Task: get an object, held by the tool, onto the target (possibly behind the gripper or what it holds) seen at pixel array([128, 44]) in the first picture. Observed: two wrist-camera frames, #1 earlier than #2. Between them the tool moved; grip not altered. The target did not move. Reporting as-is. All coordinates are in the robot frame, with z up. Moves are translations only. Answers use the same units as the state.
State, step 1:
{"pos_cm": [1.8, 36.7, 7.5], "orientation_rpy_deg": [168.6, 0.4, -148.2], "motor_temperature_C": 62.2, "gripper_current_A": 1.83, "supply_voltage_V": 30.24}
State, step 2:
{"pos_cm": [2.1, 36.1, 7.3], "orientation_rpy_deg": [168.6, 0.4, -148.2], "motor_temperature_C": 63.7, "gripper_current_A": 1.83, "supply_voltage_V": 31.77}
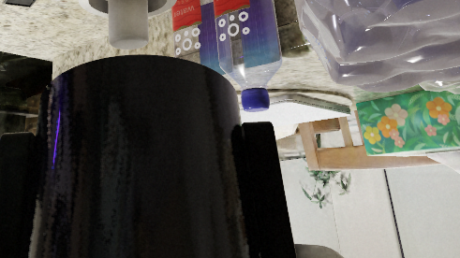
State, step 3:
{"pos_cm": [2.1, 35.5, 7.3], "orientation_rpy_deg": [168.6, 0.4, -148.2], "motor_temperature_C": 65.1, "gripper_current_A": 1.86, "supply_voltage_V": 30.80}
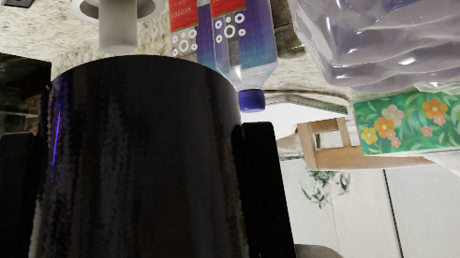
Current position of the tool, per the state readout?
[2.1, 35.5, 7.3]
